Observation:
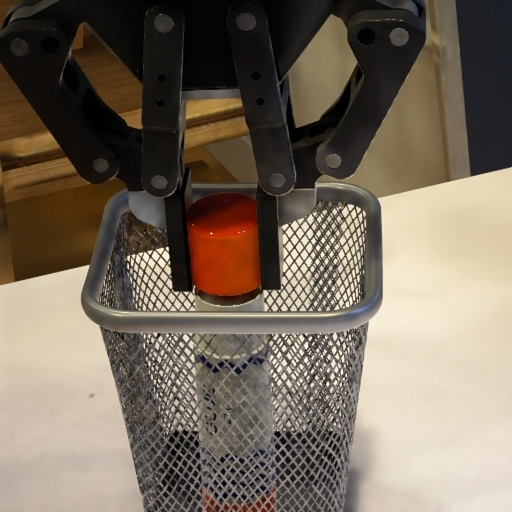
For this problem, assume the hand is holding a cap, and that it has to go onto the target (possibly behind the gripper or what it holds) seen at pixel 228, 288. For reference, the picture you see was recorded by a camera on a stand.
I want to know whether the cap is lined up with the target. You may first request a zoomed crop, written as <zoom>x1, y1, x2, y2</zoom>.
<zoom>160, 150, 350, 340</zoom>
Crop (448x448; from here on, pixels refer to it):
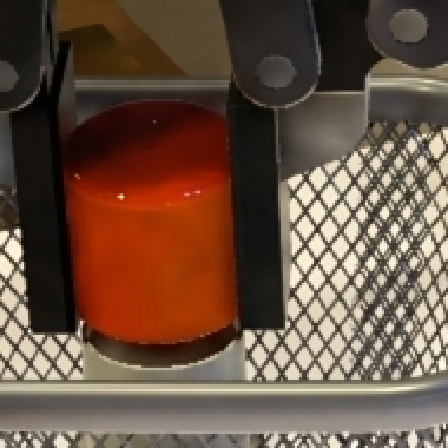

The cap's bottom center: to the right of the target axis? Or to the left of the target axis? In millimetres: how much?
0 mm

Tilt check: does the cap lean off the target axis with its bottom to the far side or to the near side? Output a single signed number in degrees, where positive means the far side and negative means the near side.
6.2

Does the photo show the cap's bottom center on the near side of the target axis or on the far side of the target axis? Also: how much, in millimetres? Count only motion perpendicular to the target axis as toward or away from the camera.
far side, 4 mm

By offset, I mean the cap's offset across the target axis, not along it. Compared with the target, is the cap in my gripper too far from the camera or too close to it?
It's too far from the camera.
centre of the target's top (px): (162, 327)
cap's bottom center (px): (163, 288)
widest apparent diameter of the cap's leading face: 188 px
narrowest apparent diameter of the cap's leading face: 109 px
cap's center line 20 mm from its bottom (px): (154, 173)
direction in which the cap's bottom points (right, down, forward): [0.06, 0.82, 0.58]
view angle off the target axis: 60.1 degrees
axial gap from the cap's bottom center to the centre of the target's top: 4 mm
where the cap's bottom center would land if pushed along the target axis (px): (165, 313)
